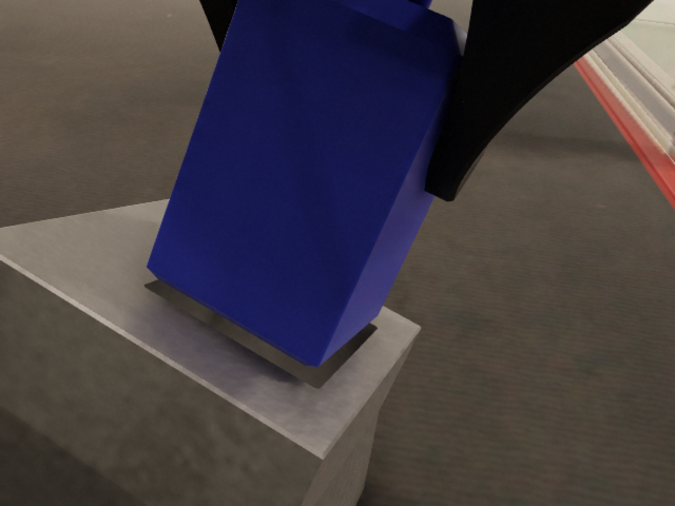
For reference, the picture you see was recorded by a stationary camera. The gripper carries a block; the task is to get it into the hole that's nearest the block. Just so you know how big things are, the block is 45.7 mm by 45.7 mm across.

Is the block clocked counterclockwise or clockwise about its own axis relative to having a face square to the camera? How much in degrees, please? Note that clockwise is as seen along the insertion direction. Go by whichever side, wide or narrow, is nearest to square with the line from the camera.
clockwise, 19°
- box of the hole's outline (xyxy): [141, 250, 378, 390]
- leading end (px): [270, 299]
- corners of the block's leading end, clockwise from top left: [144, 274], [239, 245], [374, 320], [312, 373]
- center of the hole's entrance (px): [272, 308]
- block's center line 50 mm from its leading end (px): [348, 111]
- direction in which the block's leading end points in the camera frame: [-0.39, 0.88, 0.29]

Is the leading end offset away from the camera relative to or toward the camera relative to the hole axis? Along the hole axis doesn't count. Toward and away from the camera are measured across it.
toward

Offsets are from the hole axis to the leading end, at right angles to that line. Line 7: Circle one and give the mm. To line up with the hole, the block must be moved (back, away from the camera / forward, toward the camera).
Back, away from the camera, 3 mm

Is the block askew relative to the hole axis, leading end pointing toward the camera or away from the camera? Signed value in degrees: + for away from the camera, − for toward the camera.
-1
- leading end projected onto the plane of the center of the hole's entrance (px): [265, 311]
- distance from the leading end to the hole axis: 3 mm
